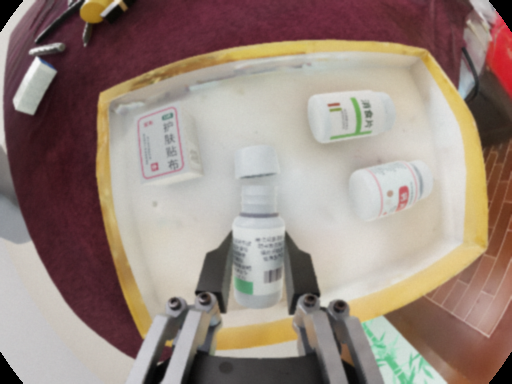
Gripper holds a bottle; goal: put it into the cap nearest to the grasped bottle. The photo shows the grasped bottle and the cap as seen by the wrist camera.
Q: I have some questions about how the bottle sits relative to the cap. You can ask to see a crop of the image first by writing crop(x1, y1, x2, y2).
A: crop(170, 120, 360, 310)
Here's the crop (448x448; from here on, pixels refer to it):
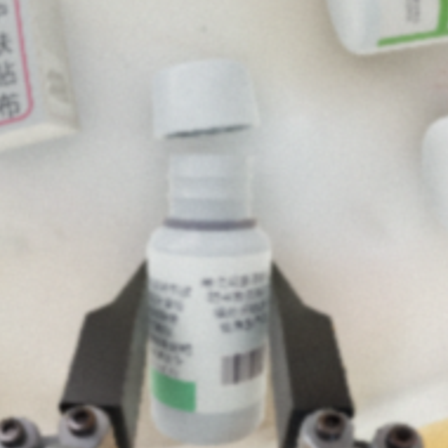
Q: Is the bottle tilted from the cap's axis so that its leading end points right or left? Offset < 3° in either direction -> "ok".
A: right
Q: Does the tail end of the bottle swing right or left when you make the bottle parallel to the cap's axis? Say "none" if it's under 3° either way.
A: right
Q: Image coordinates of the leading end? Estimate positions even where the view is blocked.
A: (210, 155)
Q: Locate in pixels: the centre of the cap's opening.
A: (207, 131)
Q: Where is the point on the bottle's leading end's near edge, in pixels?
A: (210, 154)
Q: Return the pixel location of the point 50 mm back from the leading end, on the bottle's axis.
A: (208, 335)
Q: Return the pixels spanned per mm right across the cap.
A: 3.7
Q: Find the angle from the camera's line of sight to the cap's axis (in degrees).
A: 86°
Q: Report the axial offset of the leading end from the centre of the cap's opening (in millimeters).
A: 6 mm
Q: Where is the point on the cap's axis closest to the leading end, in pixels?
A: (210, 155)
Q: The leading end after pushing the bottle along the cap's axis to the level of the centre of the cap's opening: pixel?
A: (207, 131)
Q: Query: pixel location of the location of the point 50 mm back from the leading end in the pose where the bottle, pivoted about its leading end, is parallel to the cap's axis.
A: (231, 334)
